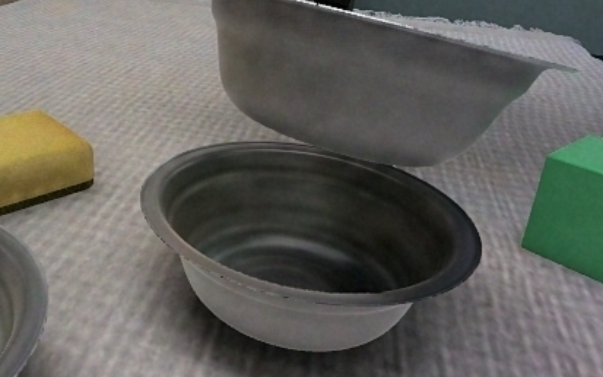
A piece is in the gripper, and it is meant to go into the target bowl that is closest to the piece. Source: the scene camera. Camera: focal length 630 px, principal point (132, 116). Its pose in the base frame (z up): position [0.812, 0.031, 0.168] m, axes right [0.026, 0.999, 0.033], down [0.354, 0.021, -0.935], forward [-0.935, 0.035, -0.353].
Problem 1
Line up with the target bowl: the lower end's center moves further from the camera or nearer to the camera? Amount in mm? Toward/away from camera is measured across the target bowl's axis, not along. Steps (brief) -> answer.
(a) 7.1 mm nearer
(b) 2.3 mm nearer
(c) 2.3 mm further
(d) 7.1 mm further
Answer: Lower end at (329, 135), target bowl at (301, 204)
Gap along the axis ≈ 34.6 mm
Pushed straight in, it lands at (317, 215)
Its miss has a component of 8.1 px nearer to the camera
Scale that way ≈ 1.14 px/mm
Offset = 8.1 / 1.14 = 7.1 mm
So: d
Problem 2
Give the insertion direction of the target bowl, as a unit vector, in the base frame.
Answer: [0.00, 0.00, -1.00]
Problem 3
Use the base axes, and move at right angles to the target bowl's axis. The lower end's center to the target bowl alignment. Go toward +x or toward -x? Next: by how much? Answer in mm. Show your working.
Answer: Move to the right ≈ -6.8 mm, along [0.34, 0.94, 0.00]
Move further from the camera ≈ 7.2 mm, along [-0.94, 0.34, 0.00]
x: -6.8 × 0.34 + 7.2 × -0.94 = -9.1 mm
So: -x, 9.1 mm
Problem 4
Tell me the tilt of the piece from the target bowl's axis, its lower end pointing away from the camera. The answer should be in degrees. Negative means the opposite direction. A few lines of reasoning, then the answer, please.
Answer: If it were straight, the piece would be seen about 69° from end-on
It's seen about 80° from end-on
Its top leans 80 - 69 = 11° further from the camera, so its lower end points nearer to the camera
So: -11
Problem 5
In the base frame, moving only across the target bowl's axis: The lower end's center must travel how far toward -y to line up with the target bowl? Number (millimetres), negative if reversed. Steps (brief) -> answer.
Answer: Move to the right ≈ -6.8 mm, along [0.34, 0.94, 0.00]
Move further from the camera ≈ 7.2 mm, along [-0.94, 0.34, 0.00]
y: -6.8 × 0.94 + 7.2 × 0.34 = -3.9 mm
So: +3.9
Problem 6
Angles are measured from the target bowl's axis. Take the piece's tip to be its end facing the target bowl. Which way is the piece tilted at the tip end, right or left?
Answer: Left
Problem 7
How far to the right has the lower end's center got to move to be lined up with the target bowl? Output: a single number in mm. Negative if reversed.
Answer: -6.8
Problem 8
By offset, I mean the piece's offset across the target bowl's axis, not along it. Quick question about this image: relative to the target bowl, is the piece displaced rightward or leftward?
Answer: It's displaced rightward.
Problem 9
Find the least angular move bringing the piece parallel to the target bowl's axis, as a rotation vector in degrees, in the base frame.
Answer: [12, 7, 0]
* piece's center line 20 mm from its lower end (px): (345, 85)
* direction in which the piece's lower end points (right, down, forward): [-0.23, 0.95, 0.22]
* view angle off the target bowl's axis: 63°
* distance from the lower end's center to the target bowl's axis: 9.9 mm
